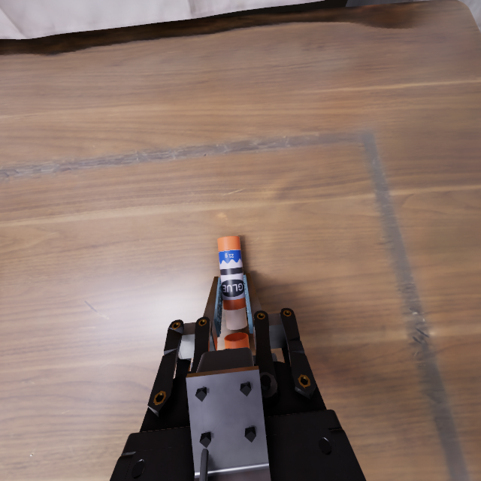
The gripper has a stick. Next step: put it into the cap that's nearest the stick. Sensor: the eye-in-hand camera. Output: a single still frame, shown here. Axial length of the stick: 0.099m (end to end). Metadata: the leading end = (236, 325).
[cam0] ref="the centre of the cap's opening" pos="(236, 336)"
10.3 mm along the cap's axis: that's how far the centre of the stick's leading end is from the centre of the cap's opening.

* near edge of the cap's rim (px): (236, 340)
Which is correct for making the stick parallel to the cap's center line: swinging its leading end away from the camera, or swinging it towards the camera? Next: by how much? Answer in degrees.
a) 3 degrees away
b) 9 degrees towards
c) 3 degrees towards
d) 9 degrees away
c
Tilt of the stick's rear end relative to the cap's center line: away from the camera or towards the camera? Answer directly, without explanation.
towards
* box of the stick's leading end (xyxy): [226, 322, 247, 329]
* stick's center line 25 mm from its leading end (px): (234, 302)
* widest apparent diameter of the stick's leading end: 21 px
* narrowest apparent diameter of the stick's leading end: 7 px
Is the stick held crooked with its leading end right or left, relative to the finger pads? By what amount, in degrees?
0 degrees
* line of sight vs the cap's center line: 72 degrees
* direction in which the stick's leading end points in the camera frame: [0.10, 0.99, -0.13]
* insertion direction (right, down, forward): [0.11, 0.98, -0.19]
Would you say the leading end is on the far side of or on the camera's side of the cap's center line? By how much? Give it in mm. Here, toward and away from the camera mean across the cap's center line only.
Can't tell exactly from this view: somewhere between 5.0 mm to the camera's side and 9.0 mm to the far side. A closer look or another angle would help.
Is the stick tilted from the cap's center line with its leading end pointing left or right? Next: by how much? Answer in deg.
0 degrees
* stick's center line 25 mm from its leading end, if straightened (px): (234, 302)
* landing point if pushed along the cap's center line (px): (237, 335)
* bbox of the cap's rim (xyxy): [225, 332, 246, 341]
